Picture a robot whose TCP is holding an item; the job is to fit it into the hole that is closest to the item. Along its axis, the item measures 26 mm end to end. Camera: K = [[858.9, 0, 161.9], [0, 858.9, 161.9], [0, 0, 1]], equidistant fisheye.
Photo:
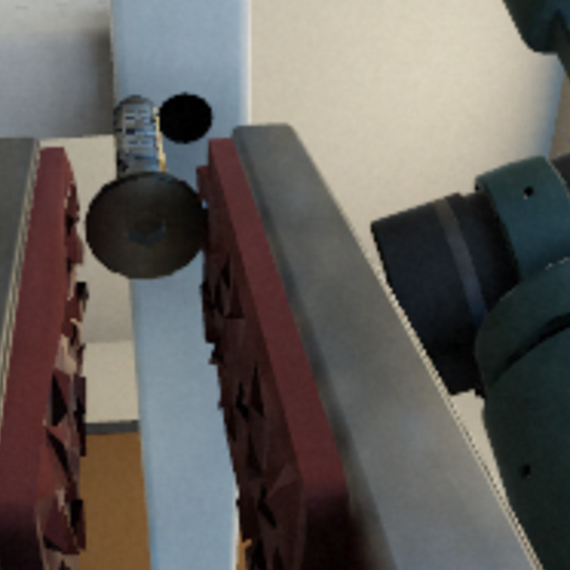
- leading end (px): (135, 114)
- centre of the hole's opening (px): (184, 118)
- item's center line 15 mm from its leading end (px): (140, 173)
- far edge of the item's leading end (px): (137, 133)
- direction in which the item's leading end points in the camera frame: [-0.06, -0.42, 0.90]
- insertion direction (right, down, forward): [-0.06, -0.50, 0.86]
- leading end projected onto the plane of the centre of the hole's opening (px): (134, 107)
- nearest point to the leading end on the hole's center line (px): (185, 125)
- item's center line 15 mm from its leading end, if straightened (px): (139, 185)

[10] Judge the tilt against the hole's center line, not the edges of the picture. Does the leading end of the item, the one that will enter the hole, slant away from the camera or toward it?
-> away

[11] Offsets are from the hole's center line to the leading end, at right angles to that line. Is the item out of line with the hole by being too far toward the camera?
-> Yes

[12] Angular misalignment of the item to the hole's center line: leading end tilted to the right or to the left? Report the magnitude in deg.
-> 1.1° left
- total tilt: 5.0°
